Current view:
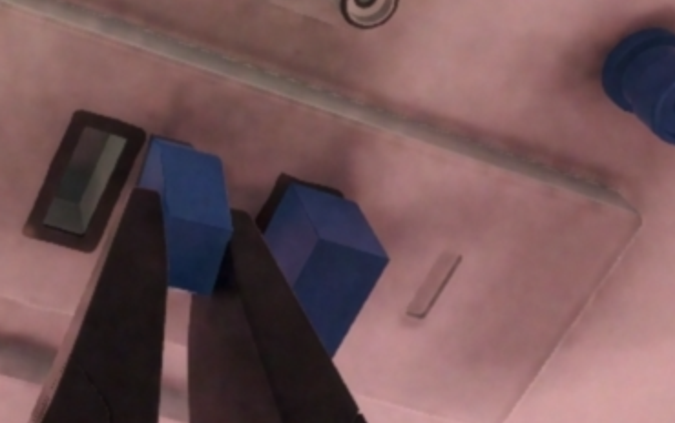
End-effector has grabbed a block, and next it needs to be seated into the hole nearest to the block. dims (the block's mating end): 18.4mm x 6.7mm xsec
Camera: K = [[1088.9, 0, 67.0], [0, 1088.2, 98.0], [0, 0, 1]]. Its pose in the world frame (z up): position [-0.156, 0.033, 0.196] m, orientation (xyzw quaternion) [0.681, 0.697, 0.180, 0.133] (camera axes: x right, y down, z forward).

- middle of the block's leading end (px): [154, 193]
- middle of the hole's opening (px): [84, 183]
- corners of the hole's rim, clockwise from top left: [84, 125], [129, 139], [83, 238], [40, 225]
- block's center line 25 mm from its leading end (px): [189, 254]
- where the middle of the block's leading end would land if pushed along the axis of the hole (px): [150, 179]

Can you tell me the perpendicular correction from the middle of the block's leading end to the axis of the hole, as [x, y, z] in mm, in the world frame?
[0.7, -10.6, 0.0]

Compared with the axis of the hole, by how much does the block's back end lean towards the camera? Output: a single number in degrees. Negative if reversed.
11

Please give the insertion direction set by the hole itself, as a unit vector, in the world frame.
[0.00, 0.00, -1.00]

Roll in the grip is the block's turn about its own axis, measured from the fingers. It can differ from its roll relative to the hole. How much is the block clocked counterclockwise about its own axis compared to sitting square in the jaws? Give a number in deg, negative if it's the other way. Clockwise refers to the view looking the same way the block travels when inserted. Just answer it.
-1

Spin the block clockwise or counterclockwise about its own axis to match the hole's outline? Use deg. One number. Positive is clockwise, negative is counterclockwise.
5

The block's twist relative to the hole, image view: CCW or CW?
CCW
